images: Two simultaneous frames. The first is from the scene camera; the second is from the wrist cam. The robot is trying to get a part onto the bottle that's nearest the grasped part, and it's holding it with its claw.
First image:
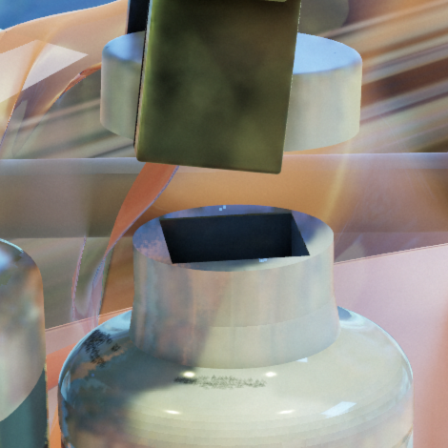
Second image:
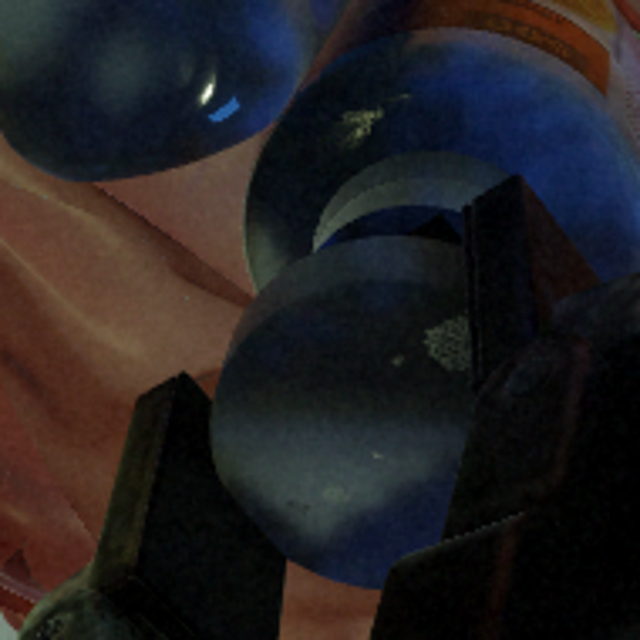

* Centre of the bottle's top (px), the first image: (233, 236)
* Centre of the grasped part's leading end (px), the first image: (229, 123)
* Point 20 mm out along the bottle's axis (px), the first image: (230, 112)
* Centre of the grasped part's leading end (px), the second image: (399, 394)
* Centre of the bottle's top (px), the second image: (422, 322)
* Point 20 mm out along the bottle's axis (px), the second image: (398, 402)
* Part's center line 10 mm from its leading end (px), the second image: (394, 441)
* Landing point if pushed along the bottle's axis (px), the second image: (421, 321)
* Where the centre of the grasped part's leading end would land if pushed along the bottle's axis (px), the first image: (231, 237)
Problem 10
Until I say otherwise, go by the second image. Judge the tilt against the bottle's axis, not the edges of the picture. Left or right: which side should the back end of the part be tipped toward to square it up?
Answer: Left
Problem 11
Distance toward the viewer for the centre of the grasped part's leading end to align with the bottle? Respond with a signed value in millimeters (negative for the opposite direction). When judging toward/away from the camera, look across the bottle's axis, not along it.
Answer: -0.1
